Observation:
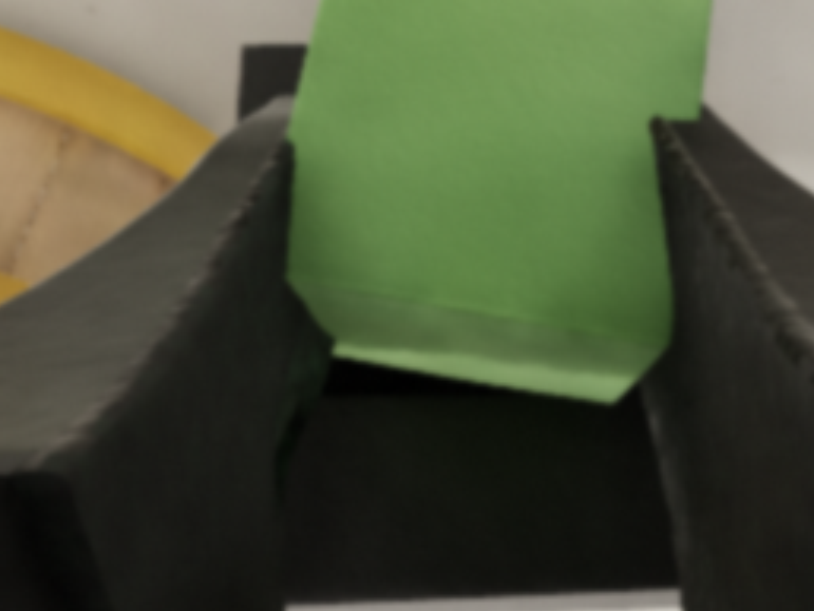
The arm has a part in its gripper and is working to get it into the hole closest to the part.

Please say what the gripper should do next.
Tilt the part's back end 6° away from the camera, pivoting on its leading end. Roll it 11° counterclockwise, as seen from its back end. Shift the part 3 mm left. Then slide it straight in.

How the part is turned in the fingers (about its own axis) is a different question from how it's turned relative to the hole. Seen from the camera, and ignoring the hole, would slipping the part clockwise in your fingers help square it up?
No

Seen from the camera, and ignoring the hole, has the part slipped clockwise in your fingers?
Yes
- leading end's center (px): [486, 237]
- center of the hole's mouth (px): [459, 242]
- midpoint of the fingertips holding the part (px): [475, 186]
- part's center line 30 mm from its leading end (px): [487, 138]
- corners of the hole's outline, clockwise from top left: [302, 108], [608, 104], [632, 390], [289, 401]
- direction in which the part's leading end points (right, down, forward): [-0.04, 0.30, 0.95]
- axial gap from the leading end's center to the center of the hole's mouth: 2 mm
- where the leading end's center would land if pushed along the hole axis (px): [486, 243]
